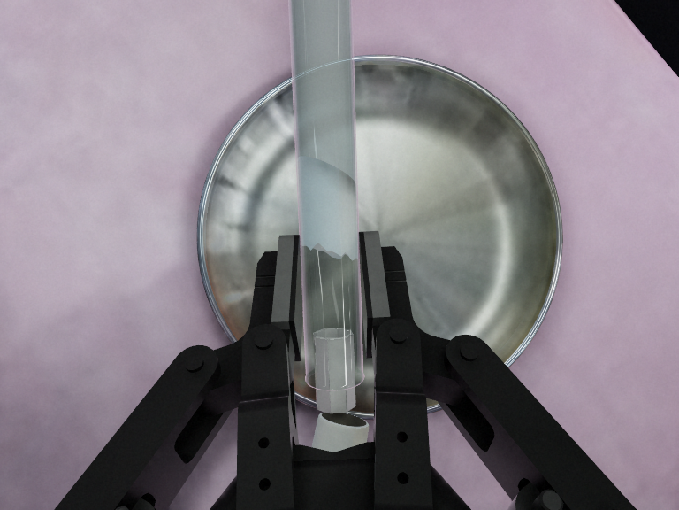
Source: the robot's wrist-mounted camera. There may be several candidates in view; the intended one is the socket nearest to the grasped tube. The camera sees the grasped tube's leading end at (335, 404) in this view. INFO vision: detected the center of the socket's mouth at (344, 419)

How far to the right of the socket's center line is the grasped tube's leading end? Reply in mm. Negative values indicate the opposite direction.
-3.7
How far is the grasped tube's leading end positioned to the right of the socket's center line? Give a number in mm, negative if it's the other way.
-3.7
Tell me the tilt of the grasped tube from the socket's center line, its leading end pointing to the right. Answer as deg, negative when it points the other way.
12
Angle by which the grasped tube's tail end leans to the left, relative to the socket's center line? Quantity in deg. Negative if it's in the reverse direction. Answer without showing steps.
12
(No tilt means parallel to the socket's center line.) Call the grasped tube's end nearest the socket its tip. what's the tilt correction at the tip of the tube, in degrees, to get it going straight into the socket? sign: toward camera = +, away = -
+12°
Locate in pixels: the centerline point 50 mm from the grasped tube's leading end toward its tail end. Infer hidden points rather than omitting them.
(330, 265)
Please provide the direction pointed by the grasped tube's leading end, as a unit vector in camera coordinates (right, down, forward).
[0.04, 0.99, 0.14]
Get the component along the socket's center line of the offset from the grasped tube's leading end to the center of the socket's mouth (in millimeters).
3.8 mm
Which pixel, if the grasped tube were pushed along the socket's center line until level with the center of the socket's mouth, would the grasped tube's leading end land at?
(333, 415)
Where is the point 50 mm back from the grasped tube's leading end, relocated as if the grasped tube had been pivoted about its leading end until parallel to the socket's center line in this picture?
(361, 266)
